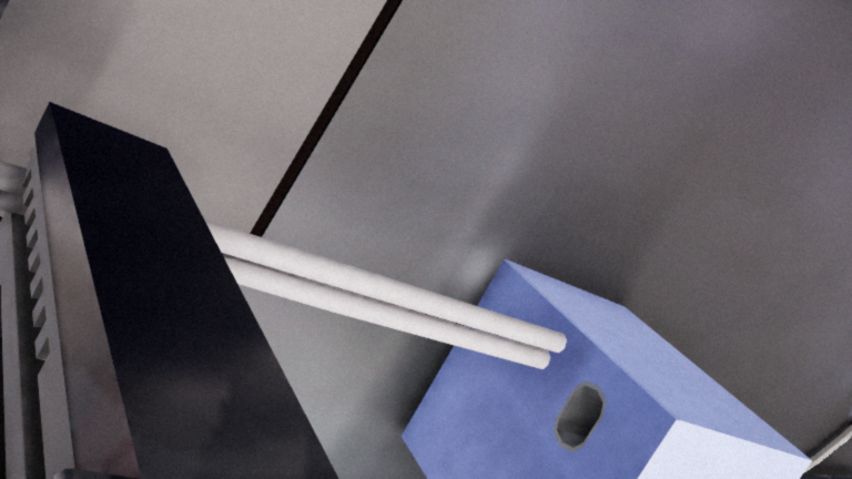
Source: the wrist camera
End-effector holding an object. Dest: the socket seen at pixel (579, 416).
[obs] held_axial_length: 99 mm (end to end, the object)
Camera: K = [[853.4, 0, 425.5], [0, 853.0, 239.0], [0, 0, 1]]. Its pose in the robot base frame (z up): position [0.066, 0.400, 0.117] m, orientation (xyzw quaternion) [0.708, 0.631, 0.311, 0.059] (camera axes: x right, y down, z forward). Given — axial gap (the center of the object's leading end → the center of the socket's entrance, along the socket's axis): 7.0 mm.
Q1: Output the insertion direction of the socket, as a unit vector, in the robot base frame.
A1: [0.55, 0.84, 0.00]

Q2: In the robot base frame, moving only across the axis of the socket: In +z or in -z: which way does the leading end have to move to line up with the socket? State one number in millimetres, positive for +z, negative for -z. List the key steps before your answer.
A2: Move down in the image ≈ 8.1 mm, along [0.75, -0.49, 0.44]
Move away from the camera ≈ -1.8 mm, along [0.37, -0.24, -0.90]
z: 8.1 × 0.44 + -1.8 × -0.9 = 5.2 mm
Final answer: 5.2

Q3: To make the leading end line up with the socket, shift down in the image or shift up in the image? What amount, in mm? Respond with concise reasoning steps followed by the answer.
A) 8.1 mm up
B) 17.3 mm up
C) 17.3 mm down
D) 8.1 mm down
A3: Leading end at (553, 351), socket at (579, 416)
Gap along the axis ≈ 7.0 mm
Pushed straight in, it lands at (585, 362)
Its miss has a component of 53.4 px up in the image
Scale that way ≈ 6.61 px/mm
Offset = 53.4 / 6.61 = 8.1 mm
Final answer: D

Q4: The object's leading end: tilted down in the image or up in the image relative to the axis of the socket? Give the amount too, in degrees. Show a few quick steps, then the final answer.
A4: Leading end at (553, 351)
50 mm back along its center line: (258, 263)
If it were straight, that would be at (254, 252)
The difference has a component of 10.6 px down in the image
At about 8.61 px/mm, that's 10.6 / 8.61 = 1.2 mm
Its tail end leans asin(1.2 / 50) = 1° that way, so its leading end points up in the image
Final answer: 1° up

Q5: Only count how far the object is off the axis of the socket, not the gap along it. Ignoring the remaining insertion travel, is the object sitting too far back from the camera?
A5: Yes.

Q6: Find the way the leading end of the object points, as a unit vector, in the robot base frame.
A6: [0.54, 0.84, -0.05]
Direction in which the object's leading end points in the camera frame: [0.77, 0.28, 0.58]
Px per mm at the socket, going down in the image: 6.7
